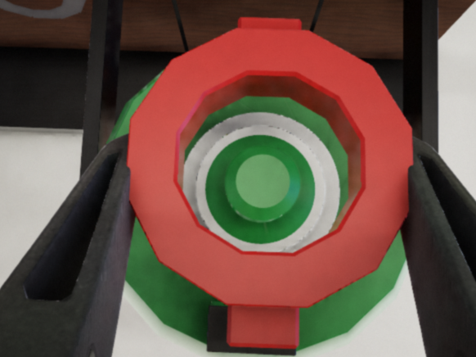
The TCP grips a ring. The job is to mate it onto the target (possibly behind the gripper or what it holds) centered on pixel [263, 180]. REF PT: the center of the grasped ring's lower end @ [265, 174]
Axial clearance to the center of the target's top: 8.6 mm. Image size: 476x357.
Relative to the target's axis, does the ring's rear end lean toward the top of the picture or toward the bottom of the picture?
up
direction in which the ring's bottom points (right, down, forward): [0.00, 0.21, 0.98]
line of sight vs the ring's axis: 14°
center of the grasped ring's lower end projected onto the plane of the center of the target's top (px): [263, 179]
